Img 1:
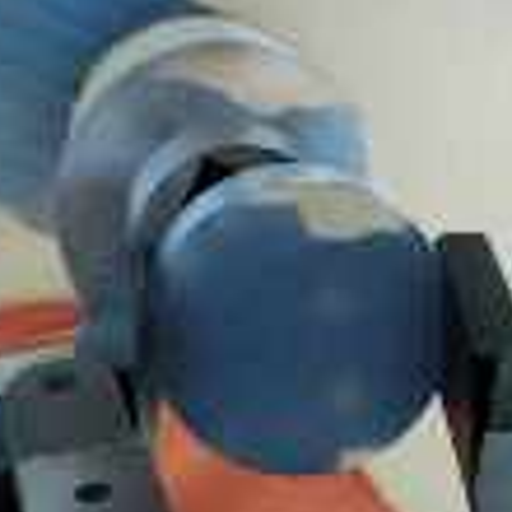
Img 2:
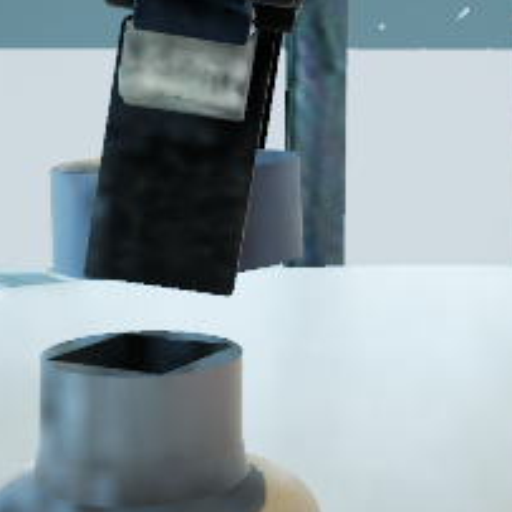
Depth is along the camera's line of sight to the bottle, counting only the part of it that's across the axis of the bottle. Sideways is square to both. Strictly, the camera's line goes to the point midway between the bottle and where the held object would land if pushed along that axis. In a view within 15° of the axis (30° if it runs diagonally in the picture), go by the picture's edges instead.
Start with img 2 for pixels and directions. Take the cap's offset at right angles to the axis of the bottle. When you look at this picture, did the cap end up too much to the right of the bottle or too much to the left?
right
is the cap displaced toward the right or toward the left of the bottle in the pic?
toward the right
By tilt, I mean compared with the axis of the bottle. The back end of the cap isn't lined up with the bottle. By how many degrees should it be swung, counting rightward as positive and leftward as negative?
+3°
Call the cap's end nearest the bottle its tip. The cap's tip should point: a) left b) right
a
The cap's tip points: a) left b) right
b
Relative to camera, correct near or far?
Near
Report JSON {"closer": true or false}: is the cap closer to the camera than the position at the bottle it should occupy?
{"closer": false}
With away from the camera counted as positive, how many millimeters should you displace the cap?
-4.6 mm
